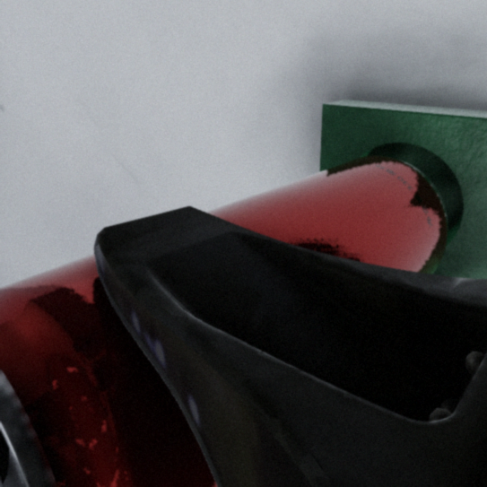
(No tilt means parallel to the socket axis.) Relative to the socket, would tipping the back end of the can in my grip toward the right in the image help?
Yes
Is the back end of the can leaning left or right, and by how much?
Left, 12°
